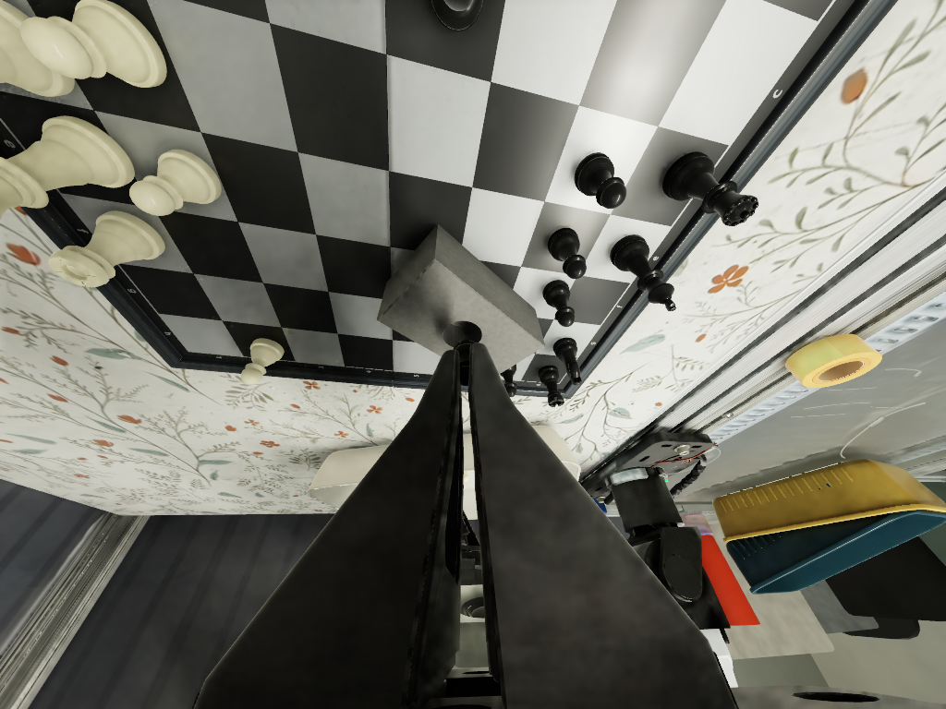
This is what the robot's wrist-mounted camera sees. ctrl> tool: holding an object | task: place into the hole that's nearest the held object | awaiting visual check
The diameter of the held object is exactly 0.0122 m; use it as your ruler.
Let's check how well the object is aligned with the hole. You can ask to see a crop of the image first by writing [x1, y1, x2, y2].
[380, 260, 550, 430]
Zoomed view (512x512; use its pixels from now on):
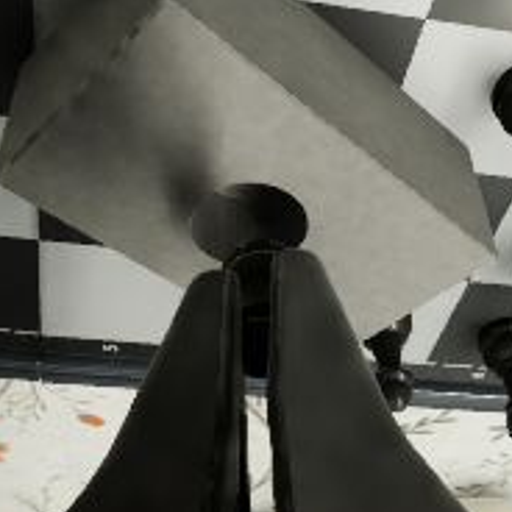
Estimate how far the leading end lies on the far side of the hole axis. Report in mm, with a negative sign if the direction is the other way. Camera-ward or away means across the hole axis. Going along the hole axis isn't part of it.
1
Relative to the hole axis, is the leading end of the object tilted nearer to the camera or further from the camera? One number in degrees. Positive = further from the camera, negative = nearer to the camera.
28
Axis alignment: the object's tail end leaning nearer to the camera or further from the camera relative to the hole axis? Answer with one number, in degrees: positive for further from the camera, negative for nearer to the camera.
-28
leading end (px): [264, 282]
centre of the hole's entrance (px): [249, 226]
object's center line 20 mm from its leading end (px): [262, 346]
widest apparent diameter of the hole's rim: 119 px
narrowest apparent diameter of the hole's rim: 84 px
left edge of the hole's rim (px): [189, 228]
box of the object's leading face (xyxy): [218, 238, 310, 324]
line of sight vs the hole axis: 45°
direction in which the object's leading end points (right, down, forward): [-0.01, -0.36, 0.93]
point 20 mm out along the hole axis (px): [251, 341]
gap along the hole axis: 10 mm
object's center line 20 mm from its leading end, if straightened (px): [268, 410]
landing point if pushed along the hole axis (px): [262, 229]
